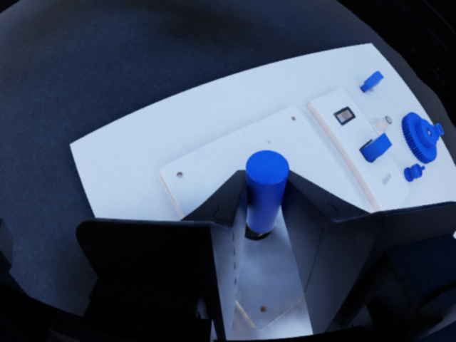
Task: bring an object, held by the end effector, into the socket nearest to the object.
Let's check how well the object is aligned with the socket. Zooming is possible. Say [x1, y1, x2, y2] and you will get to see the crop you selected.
[210, 150, 360, 300]
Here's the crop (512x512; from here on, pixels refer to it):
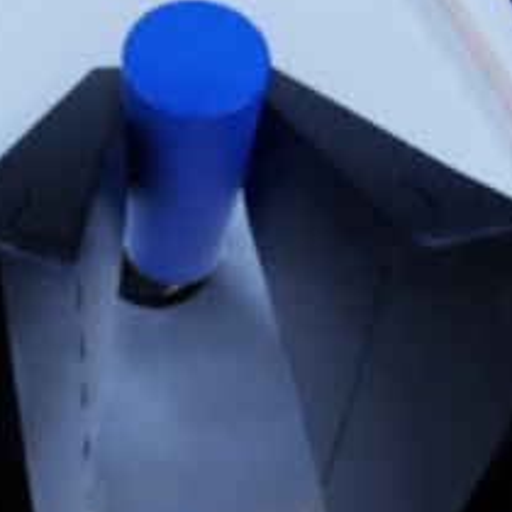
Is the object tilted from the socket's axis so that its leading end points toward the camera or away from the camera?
Away
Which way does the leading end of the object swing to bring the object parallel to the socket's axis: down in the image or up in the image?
Up
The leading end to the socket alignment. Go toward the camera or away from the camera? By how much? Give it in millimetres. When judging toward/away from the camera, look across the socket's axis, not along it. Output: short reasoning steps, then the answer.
Leading end at (174, 240), socket at (155, 244)
Gap along the axis ≈ 4.7 mm
Pushed straight in, it lands at (165, 244)
Its miss has a component of 9.2 px away from the camera
Scale that way ≈ 5.66 px/mm
Offset = 9.2 / 5.66 = 1.6 mm
=> Toward, 1.6 mm
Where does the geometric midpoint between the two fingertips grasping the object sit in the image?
(167, 101)
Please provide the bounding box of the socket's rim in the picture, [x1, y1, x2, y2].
[105, 193, 202, 294]
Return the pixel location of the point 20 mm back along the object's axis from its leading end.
(181, 182)
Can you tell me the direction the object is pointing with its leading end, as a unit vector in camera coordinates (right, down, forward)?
[0.08, 0.59, 0.80]
